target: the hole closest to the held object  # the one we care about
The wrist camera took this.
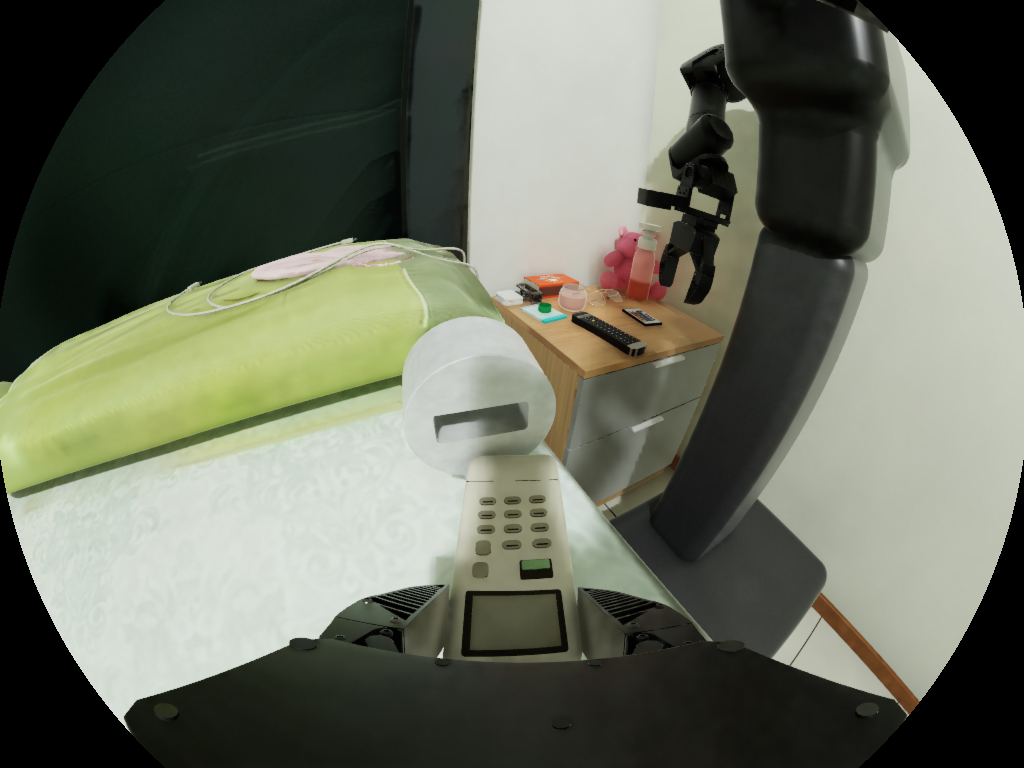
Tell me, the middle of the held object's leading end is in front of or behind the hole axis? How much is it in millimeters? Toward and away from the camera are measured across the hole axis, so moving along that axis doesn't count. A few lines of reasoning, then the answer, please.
Leading end at (512,465), hole at (482,423)
Gap along the axis ≈ 7.4 mm
Pushed straight in, it lands at (509,457)
Its miss has a component of 41.3 px away from the viewer
Scale that way ≈ 1.09 px/mm
Offset = 41.3 / 1.09 = 37.9 mm
Final answer: behind, 37.9 mm
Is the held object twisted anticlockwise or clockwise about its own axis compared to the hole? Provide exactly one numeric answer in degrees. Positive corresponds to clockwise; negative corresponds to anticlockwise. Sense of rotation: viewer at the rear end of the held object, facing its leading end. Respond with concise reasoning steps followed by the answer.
Across its leading end, its midline runs from (475,466) to (549,464)
Matched to the hole, that would run from (475,465) to (549,464)
So it's rolled about 1° anticlockwise
Final answer: -1
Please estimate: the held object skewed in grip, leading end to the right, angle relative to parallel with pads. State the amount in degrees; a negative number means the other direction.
-1
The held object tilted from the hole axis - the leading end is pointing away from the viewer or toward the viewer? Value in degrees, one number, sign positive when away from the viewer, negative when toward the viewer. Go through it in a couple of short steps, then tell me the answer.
If it were straight, the held object would be seen about 50° from end-on
It's seen about 40° from end-on
Its rear end leans 50 - 40 = 10° toward the viewer, so its leading end points away from the viewer
Final answer: 10
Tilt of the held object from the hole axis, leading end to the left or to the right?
right
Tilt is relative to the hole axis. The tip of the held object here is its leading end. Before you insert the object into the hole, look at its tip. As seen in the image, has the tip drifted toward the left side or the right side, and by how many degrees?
The right side, 13 degrees
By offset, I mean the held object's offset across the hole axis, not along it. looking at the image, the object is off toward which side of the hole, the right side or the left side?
the right side
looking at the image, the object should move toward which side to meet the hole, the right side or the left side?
the left side
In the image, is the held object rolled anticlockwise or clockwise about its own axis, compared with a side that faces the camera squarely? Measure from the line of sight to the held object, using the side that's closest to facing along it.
anticlockwise
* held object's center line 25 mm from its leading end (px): (512,491)
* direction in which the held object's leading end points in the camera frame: [0.00, -0.45, 0.89]
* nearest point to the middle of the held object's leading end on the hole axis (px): (484,431)
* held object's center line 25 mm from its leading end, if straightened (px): (523,494)
